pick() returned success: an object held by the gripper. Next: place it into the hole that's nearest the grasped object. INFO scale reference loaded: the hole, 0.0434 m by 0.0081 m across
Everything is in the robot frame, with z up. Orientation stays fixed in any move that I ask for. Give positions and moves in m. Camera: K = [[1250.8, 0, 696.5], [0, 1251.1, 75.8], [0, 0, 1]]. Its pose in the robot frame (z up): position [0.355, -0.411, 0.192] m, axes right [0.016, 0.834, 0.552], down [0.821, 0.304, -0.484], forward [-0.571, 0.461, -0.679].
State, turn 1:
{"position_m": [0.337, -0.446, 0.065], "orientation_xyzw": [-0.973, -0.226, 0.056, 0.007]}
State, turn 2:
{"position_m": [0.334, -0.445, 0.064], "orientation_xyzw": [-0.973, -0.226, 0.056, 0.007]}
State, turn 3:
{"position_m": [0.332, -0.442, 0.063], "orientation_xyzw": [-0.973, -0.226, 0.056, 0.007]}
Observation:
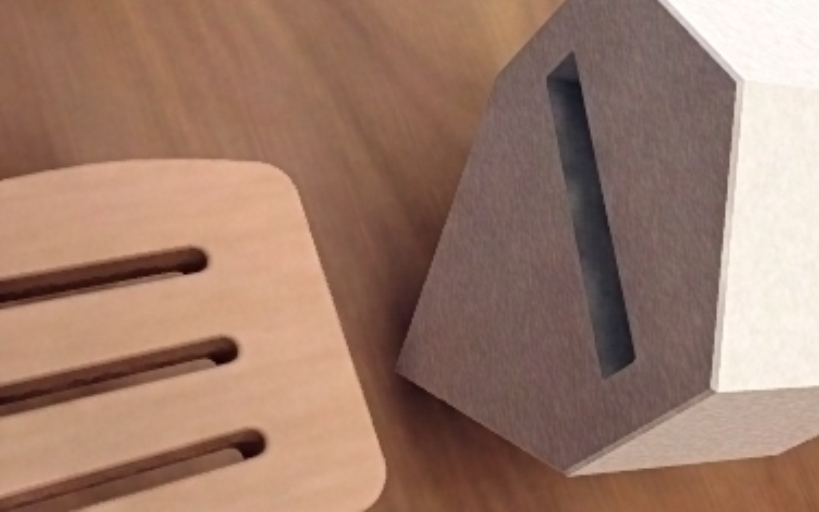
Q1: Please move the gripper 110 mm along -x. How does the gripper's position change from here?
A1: [-0.110, 0.000, 0.000]
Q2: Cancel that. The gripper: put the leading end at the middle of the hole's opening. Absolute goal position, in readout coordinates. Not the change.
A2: [0.307, -0.411, 0.061]
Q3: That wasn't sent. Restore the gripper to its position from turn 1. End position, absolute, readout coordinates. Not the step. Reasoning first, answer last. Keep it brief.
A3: Now at [0.332, -0.442, 0.063]
Move by [0.005, -0.004, 0.002]
x: 0.332 + 0.005 = 0.337
y: -0.442 - 0.004 = -0.446
z: 0.063 + 0.002 = 0.065
Answer: [0.337, -0.446, 0.065]
